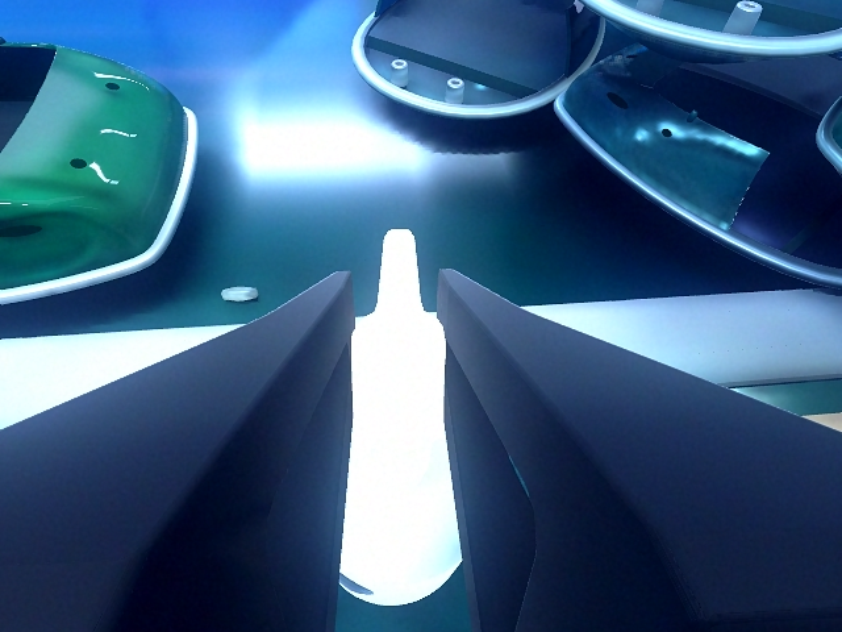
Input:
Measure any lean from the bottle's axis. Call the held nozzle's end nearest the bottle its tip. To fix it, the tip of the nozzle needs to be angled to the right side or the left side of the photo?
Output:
It needs to be angled to the left side.

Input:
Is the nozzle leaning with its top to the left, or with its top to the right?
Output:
Top to the left

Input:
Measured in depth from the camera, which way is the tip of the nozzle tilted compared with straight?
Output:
Toward the camera

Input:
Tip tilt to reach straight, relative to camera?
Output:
31° away from the camera.

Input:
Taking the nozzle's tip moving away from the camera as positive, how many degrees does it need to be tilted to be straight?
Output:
31°
